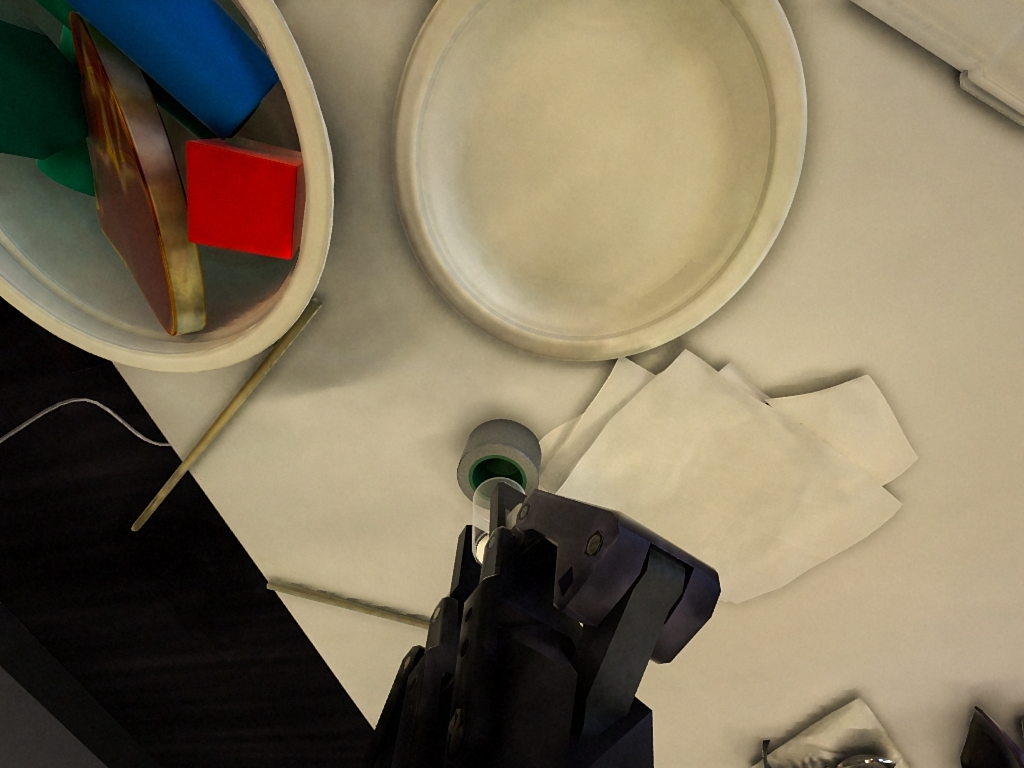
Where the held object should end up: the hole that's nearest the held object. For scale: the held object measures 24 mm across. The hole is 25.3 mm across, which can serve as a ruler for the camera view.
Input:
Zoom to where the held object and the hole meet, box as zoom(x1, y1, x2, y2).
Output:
zoom(440, 410, 570, 540)
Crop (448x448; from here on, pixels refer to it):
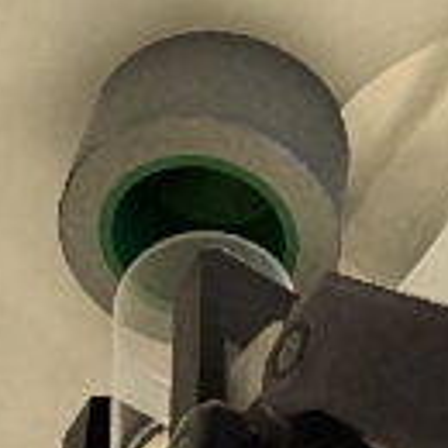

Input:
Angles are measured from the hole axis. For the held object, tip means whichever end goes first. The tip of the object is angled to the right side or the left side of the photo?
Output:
It is angled to the left side.

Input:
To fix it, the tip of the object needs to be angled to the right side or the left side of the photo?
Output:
It needs to be angled to the right side.

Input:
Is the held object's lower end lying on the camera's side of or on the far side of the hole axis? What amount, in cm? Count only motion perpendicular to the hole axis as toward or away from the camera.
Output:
Camera's side, 0.6 cm

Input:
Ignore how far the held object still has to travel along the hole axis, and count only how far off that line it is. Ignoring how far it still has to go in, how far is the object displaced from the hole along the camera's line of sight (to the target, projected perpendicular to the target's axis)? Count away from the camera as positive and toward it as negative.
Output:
-6 mm

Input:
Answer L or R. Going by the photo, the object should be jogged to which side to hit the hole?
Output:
L

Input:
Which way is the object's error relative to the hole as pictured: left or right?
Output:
Right

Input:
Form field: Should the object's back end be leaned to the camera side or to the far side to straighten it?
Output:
The back end should be leaned 9° to the far side.

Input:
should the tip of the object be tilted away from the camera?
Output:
no
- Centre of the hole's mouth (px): (197, 239)
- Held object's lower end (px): (205, 313)
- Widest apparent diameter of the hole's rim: 176 px
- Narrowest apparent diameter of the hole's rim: 141 px
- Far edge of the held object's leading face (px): (189, 391)
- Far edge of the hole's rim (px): (183, 307)
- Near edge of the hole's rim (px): (212, 168)
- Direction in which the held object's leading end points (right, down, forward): [-0.02, -0.31, 0.95]
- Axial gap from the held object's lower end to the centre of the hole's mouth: 2.2 cm
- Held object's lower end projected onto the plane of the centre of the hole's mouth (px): (226, 213)
